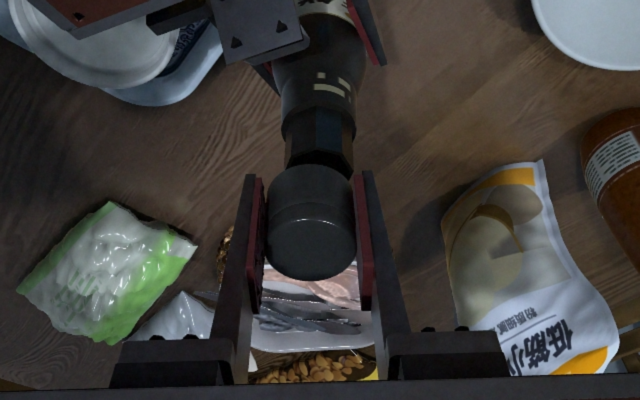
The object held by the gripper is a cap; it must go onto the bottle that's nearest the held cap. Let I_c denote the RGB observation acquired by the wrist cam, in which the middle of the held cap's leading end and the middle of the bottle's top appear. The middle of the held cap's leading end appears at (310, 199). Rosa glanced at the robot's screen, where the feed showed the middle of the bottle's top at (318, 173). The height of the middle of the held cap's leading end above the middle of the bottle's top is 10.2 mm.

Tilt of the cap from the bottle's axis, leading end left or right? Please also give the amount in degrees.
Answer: 1° left
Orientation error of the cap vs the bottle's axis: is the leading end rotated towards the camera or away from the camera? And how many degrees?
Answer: 7° away
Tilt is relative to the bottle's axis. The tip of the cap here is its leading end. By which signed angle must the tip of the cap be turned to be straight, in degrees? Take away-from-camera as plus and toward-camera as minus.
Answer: -7°
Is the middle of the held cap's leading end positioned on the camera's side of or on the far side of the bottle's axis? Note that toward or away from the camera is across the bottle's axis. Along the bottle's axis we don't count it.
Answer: far side
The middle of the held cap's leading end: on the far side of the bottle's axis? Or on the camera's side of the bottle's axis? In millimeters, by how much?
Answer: 3.0 mm to the far side
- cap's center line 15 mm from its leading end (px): (310, 227)
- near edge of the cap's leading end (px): (310, 164)
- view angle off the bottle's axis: 44°
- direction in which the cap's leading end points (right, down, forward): [-0.02, -0.64, 0.76]
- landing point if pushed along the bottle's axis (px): (310, 179)
